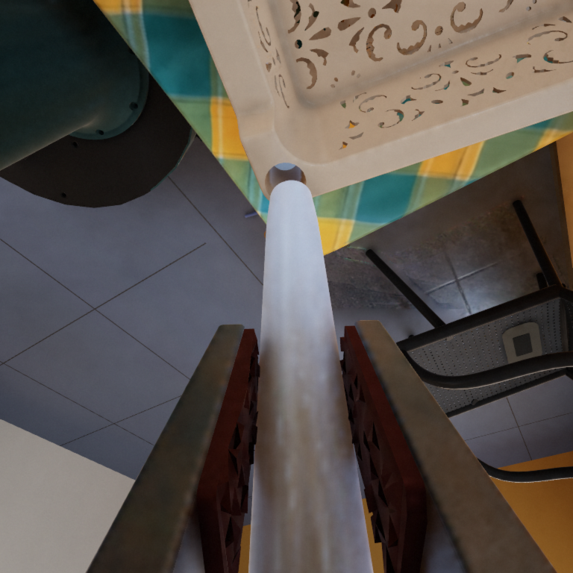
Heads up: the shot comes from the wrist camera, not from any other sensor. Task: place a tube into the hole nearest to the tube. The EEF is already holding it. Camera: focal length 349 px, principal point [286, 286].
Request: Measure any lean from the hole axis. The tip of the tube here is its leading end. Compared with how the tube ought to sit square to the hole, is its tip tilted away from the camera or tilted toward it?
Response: Toward it

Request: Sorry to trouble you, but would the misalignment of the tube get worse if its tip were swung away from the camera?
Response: No

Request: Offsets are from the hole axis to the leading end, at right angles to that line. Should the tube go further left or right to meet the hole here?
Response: left
